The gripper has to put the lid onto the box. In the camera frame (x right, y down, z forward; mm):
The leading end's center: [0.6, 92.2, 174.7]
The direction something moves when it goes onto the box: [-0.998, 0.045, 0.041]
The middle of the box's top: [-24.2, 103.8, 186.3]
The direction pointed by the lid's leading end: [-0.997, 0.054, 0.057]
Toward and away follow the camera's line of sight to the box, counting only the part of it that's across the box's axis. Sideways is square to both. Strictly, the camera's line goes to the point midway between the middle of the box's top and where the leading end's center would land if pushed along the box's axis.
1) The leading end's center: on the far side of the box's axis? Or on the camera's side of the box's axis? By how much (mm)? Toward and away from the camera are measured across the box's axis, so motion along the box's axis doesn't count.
14.3 mm to the camera's side
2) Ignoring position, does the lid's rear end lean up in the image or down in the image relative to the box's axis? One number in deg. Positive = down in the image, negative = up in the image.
0
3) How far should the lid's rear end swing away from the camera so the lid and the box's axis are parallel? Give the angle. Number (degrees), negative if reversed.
+1
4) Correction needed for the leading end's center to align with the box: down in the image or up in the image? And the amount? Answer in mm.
4.2 mm down
